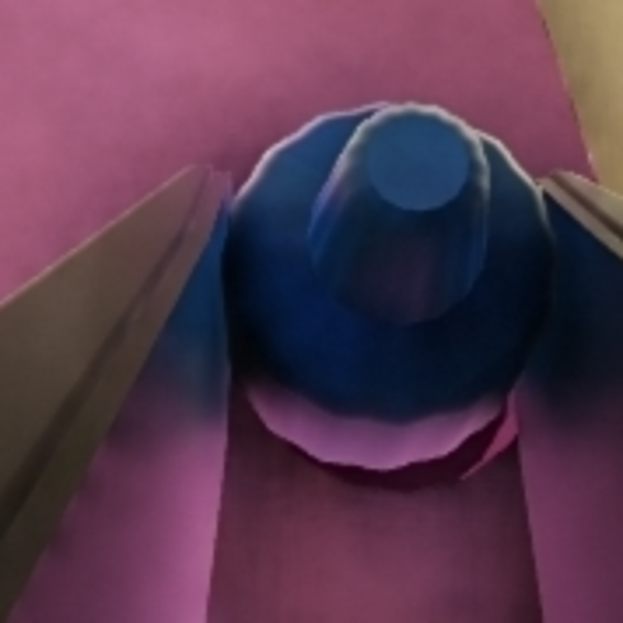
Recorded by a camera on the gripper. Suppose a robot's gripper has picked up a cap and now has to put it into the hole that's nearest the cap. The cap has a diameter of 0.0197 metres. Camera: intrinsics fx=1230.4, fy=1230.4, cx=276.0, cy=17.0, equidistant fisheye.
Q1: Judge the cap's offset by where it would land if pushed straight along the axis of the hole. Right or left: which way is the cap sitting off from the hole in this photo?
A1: left
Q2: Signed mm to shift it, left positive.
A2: -2.0 mm
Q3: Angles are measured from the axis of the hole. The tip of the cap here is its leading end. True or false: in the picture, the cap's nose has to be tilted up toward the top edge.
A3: True
